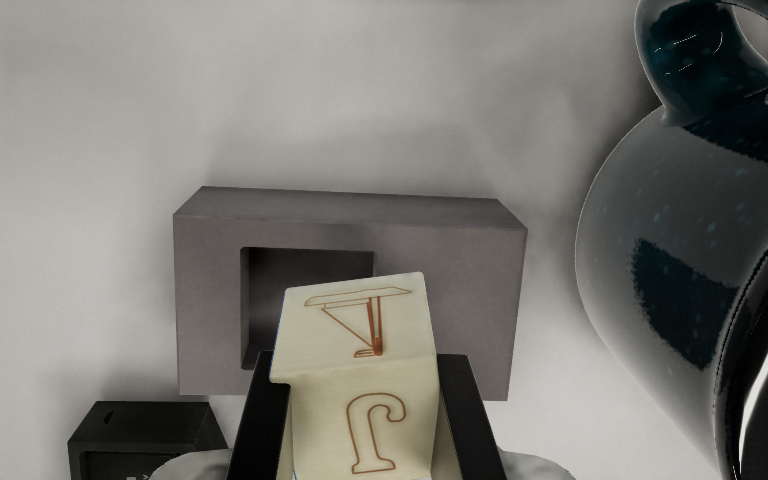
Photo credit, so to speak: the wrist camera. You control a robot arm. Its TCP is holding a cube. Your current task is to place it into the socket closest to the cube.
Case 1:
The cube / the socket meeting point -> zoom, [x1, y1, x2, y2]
[200, 100, 580, 480]
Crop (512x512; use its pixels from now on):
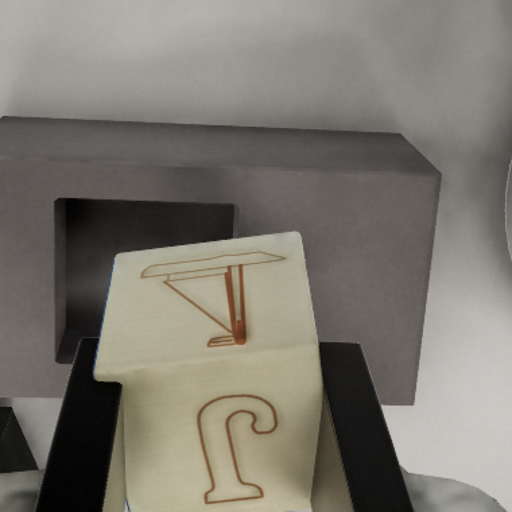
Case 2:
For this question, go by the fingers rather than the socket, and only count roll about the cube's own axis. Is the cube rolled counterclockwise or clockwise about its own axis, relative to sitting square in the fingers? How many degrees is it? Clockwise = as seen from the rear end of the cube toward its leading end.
counterclockwise, 10°
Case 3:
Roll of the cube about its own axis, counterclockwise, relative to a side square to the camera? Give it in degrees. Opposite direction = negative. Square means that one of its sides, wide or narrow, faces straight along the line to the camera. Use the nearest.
8
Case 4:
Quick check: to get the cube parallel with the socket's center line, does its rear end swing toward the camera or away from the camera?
toward
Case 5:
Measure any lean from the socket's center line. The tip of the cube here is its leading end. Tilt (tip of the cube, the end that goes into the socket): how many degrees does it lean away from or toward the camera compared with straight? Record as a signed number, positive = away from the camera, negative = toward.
-12°
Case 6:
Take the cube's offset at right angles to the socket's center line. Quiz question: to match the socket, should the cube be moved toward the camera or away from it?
Away from it
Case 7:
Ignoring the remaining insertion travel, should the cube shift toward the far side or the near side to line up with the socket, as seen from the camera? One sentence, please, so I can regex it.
It should shift toward the far side.
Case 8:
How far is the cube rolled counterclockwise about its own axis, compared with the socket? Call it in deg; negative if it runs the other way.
11
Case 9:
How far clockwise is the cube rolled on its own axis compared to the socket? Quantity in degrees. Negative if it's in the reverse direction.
-11
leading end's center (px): (219, 315)
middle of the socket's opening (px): (145, 285)
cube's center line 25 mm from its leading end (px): (219, 420)
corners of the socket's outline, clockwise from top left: (54, 197), (239, 204), (230, 368), (54, 363)
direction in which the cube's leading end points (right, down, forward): [-0.03, -0.47, 0.88]
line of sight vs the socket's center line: 22°
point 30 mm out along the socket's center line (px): (135, 363)
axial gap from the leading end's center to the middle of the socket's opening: 14 mm
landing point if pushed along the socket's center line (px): (217, 283)
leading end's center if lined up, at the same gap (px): (141, 318)
